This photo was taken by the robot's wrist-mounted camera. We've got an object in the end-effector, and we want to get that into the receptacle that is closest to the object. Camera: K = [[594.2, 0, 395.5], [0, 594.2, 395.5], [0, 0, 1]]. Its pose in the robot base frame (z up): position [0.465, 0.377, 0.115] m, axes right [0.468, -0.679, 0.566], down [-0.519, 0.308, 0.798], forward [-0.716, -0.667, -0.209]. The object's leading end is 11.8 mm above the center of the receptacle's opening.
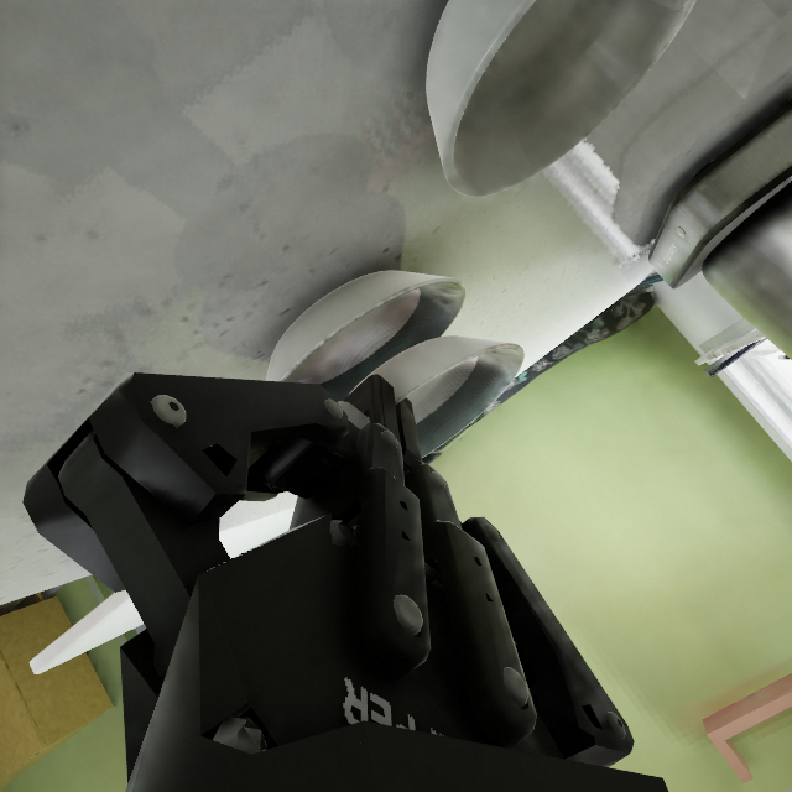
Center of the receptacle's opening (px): [367, 361]
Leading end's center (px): [395, 384]
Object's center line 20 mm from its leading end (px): [426, 426]
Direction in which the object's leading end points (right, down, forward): [-0.55, -0.78, 0.30]
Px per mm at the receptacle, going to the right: 2.7
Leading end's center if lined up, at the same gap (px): [385, 387]
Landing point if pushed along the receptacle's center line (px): [377, 359]

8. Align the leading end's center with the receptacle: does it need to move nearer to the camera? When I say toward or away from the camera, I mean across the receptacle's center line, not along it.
Yes

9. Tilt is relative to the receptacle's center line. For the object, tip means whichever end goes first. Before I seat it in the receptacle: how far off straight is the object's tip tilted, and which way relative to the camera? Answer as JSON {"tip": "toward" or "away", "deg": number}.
{"tip": "away", "deg": 6}

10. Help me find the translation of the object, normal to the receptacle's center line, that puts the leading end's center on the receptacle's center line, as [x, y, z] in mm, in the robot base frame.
[2.0, 6.8, 0.0]

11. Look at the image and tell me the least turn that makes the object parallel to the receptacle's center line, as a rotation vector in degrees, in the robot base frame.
[4, -4, 0]

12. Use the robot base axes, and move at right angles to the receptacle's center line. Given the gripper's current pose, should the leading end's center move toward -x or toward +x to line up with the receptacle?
+x
